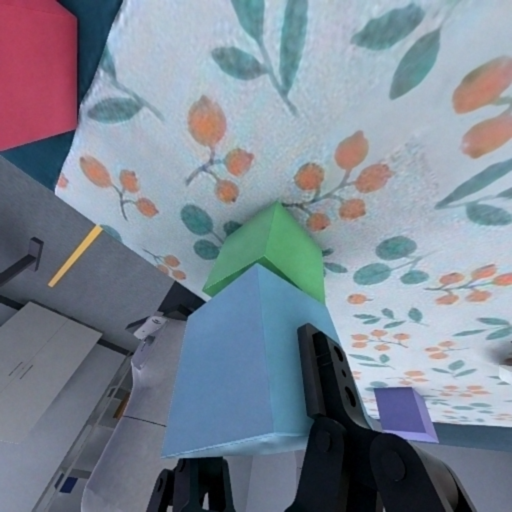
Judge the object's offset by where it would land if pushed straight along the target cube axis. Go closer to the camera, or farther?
Farther.
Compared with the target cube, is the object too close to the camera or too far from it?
Too close
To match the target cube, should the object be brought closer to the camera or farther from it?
Farther
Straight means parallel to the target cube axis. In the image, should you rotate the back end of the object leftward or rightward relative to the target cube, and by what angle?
Leftward, 14°
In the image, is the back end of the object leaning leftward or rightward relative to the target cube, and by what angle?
Rightward, 14°
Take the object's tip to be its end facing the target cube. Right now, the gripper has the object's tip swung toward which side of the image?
Left
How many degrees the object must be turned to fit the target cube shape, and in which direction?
2° clockwise
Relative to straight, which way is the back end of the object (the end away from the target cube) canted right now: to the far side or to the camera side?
Camera side
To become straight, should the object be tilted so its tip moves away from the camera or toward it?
It should be tilted so its tip moves toward the camera.
